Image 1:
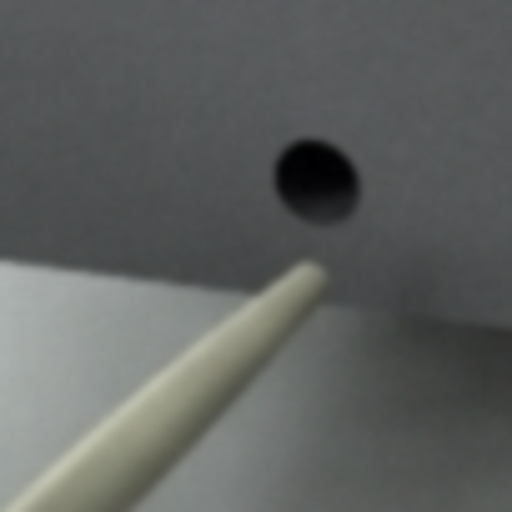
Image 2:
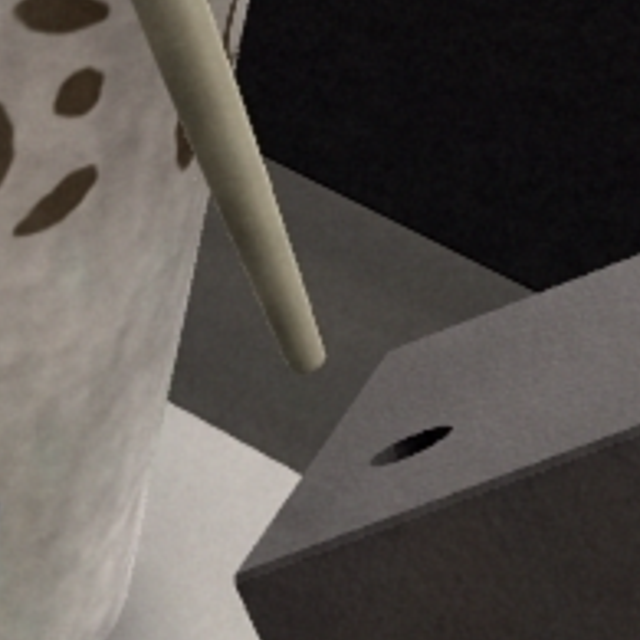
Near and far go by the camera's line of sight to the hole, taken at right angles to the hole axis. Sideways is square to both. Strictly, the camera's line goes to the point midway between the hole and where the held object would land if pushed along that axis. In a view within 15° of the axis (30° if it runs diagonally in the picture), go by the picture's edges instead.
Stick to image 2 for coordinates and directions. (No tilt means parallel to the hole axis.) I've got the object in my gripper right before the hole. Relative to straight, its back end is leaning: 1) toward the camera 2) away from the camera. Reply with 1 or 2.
1

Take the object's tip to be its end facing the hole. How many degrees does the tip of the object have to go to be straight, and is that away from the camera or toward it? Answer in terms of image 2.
7°, toward the camera

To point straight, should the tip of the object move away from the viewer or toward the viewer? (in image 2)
toward

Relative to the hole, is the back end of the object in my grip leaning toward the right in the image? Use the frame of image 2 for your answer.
Yes

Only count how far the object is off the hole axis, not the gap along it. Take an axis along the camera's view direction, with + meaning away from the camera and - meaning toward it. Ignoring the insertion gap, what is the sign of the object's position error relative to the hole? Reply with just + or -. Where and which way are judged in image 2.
-

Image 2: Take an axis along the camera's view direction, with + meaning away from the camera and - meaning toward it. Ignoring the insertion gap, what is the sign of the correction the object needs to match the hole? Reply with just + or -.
+

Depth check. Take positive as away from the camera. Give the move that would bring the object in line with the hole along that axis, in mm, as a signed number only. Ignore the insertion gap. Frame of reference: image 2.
+2.2

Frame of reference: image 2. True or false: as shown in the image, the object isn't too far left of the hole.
False

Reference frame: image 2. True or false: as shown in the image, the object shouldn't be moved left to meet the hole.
True
